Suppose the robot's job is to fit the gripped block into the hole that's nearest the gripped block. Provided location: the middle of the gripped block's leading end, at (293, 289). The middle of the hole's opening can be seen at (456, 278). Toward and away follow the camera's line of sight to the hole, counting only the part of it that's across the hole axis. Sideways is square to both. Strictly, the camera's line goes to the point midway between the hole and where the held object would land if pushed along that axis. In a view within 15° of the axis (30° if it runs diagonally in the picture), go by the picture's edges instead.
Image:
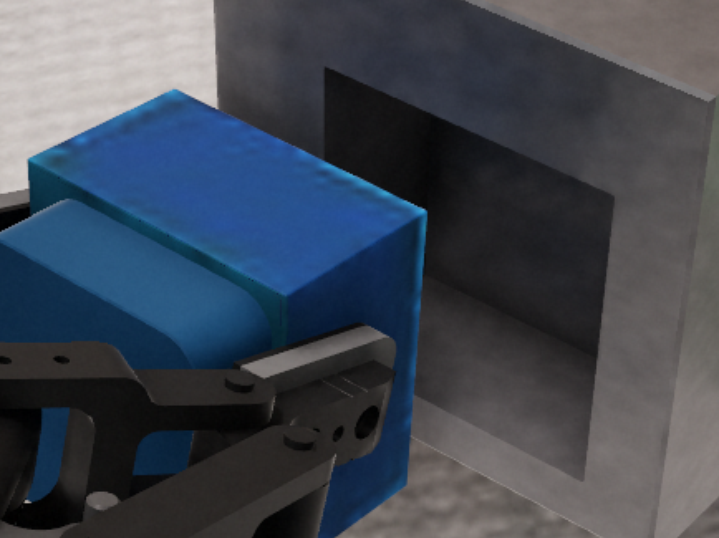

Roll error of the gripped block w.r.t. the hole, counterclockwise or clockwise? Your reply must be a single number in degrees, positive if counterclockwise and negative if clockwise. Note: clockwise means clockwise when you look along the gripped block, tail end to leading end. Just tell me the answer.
+0.2
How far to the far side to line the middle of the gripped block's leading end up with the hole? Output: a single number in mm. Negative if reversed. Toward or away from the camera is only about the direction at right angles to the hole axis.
-28
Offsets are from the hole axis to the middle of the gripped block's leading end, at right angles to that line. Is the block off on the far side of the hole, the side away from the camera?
Yes
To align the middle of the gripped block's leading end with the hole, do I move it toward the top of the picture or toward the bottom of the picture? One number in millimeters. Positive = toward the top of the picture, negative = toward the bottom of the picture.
-16
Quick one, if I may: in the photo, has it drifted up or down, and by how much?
Up, 16 mm
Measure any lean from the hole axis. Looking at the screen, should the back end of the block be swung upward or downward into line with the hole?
downward
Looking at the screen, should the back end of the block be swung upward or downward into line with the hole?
downward
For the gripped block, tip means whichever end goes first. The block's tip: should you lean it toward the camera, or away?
toward
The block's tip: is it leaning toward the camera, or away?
away
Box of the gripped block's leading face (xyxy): [174, 87, 428, 485]
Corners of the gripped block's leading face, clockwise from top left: (174, 87), (428, 210), (407, 485), (177, 356)
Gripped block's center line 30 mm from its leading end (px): (184, 354)
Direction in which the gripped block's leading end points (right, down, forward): [0.60, -0.45, 0.66]
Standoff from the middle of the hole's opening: 11 mm
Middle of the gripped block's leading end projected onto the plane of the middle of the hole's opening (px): (330, 263)
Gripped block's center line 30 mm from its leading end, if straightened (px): (187, 362)
